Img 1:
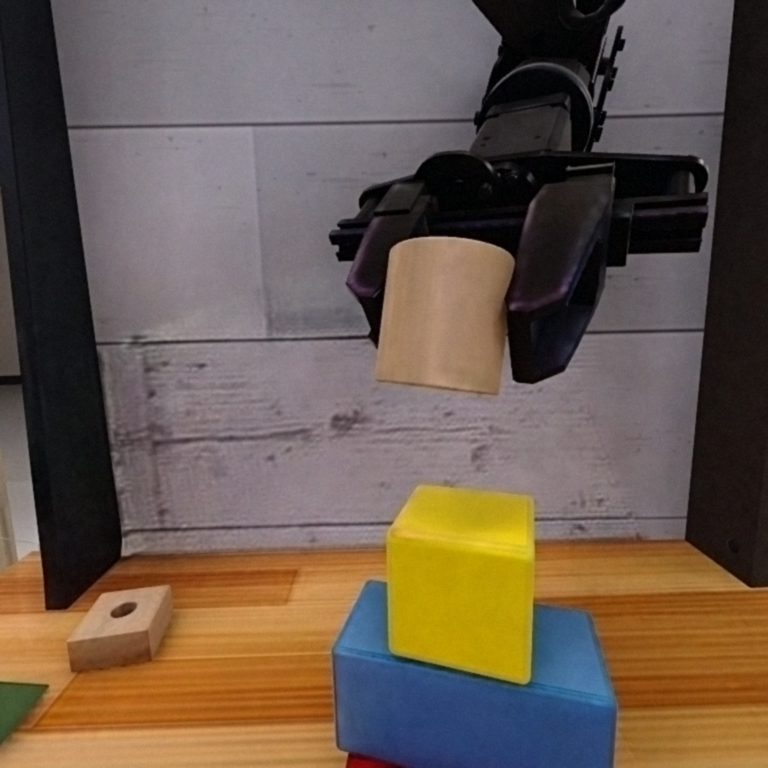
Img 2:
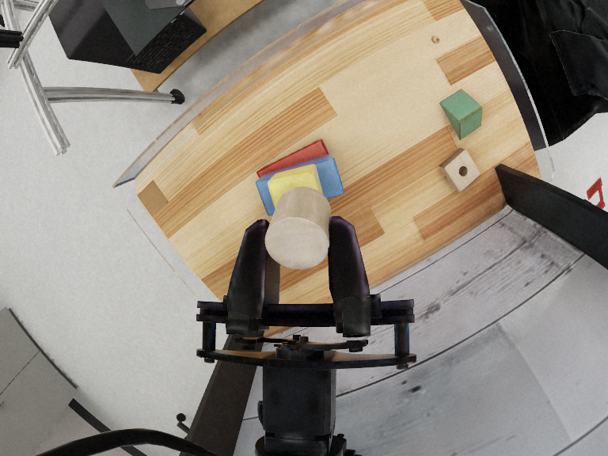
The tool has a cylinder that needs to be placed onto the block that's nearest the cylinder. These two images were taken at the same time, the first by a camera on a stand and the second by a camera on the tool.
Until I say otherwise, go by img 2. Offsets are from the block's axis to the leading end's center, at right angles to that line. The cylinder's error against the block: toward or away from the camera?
Toward
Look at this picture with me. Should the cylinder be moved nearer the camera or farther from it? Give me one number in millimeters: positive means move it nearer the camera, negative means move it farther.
-3 mm
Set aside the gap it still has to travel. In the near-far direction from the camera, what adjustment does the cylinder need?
Move it farther from the camera.
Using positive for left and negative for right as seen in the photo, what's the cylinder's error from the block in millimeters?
-7 mm
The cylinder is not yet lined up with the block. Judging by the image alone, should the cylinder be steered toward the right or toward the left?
Toward the left
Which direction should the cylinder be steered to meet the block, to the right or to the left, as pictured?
It should be steered to the left.
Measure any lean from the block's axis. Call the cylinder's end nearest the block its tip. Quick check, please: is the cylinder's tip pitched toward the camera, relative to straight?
Yes
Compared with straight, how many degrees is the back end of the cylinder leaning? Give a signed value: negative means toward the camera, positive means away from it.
+12°
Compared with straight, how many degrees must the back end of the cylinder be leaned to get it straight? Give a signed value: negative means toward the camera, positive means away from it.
-12°
